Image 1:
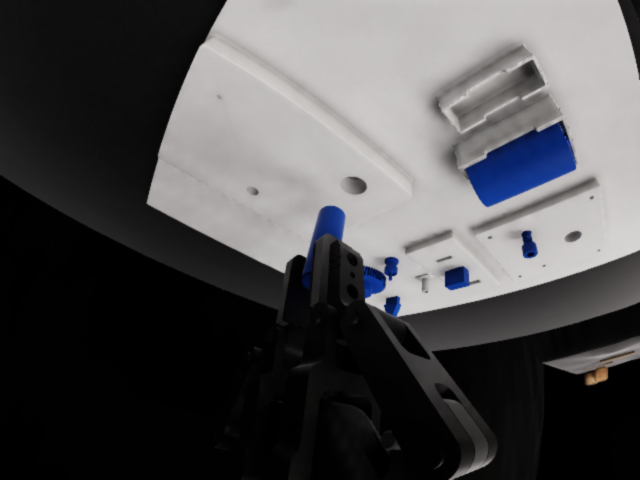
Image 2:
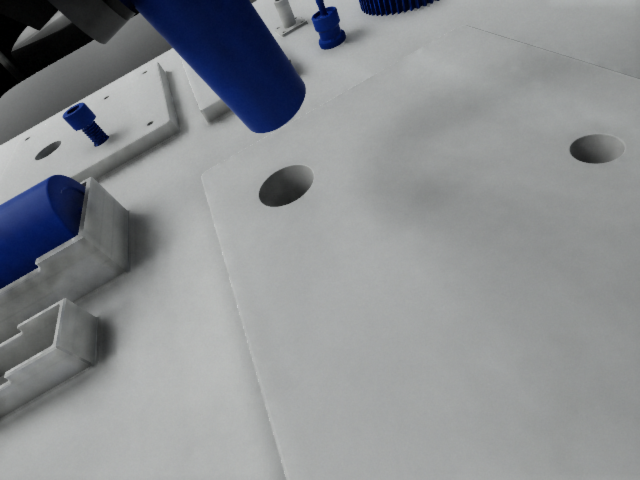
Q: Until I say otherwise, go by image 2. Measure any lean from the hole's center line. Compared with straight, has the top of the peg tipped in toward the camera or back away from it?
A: It has tipped 9 degrees in toward the camera.
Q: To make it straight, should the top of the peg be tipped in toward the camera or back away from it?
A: It should be tipped 9 degrees back away from the camera.
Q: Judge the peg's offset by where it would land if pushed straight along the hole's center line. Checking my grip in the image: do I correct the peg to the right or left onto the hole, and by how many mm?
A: Left, 7 mm
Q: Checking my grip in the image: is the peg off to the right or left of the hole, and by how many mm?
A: Right, 7 mm
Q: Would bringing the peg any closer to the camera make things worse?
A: Yes
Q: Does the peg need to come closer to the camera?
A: No.
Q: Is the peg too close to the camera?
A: Yes.
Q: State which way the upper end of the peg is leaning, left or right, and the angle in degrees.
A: Left, 11 degrees
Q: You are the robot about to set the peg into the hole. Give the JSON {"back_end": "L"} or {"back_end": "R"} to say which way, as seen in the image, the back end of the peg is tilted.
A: {"back_end": "L"}
